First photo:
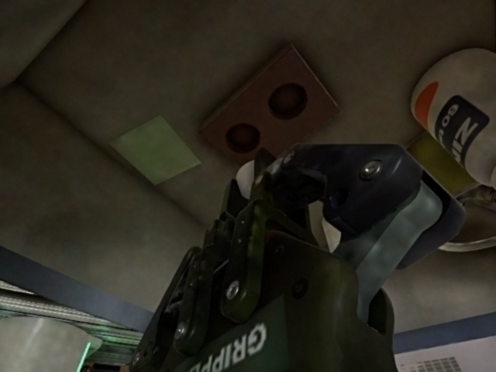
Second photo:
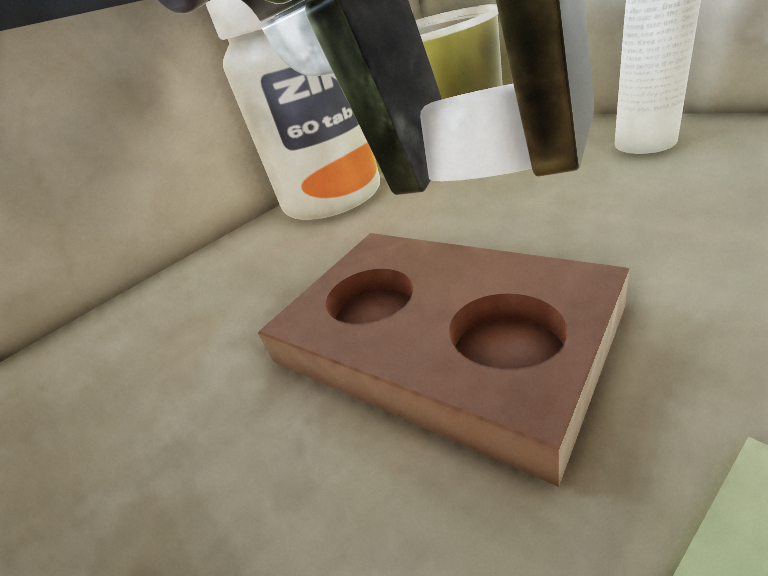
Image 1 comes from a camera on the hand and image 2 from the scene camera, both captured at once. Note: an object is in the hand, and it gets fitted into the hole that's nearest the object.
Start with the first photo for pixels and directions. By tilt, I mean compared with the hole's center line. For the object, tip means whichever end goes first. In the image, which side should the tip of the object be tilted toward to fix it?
Right

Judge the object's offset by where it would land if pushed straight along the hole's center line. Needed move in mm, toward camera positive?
3.1 mm

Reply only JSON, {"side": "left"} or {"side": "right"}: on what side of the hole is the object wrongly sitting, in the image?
{"side": "right"}

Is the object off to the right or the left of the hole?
It's off to the right.

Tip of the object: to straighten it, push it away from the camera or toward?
Away

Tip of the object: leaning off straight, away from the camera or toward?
Toward
